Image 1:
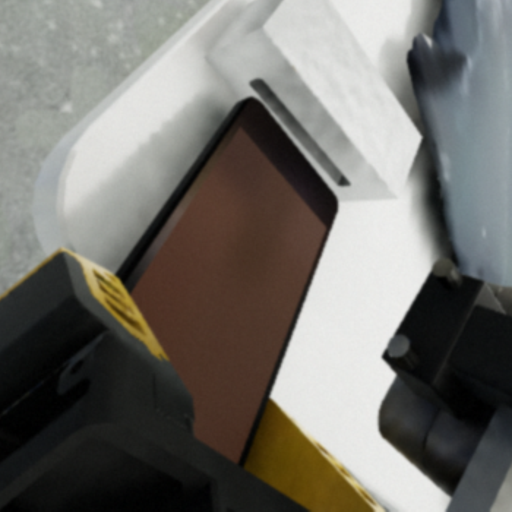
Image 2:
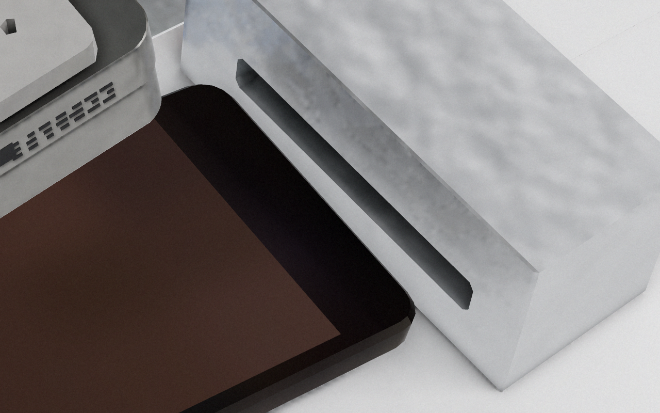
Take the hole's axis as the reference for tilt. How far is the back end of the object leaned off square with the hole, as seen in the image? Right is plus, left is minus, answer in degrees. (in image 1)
2°

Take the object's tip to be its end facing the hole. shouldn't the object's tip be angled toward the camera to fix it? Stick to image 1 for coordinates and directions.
yes

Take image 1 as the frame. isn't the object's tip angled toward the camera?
no
